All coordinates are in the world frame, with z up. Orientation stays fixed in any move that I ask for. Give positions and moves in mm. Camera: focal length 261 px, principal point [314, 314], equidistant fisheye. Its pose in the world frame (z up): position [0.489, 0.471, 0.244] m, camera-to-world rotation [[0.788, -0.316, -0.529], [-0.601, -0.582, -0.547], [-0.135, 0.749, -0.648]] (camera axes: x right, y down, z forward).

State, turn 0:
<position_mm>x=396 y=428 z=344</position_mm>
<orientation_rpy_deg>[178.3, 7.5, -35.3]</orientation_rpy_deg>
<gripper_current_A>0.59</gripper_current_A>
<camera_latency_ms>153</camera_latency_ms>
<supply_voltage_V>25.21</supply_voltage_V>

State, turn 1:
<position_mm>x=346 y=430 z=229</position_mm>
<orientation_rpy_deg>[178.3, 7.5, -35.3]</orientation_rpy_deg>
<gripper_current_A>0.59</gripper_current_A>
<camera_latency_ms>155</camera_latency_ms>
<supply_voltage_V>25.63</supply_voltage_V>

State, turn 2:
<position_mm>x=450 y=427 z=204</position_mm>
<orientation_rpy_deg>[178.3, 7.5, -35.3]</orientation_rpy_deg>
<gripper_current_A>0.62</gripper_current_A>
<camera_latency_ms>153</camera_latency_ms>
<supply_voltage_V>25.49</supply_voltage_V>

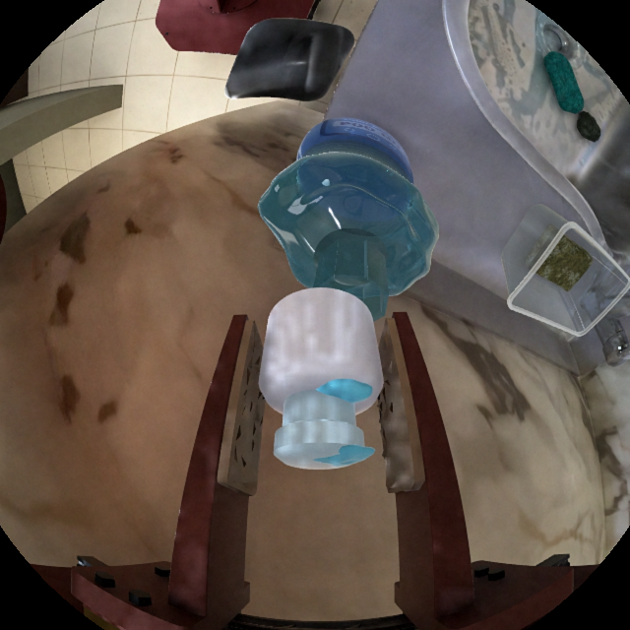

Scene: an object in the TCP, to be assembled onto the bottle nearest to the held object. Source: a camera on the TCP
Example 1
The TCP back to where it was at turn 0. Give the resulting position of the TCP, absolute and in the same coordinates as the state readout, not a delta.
x=396 y=428 z=344

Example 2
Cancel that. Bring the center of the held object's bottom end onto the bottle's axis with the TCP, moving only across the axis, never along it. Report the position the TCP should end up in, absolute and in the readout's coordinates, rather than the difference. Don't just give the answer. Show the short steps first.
Now at x=450 y=427 z=204
Move by x=6 y=-5 z=0
x: 450 + 6 = 456
y: 427 - 5 = 422
z: 204 + 0 = 204
So: x=456 y=422 z=204

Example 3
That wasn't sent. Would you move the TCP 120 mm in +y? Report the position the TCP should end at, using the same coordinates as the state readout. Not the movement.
x=450 y=547 z=204
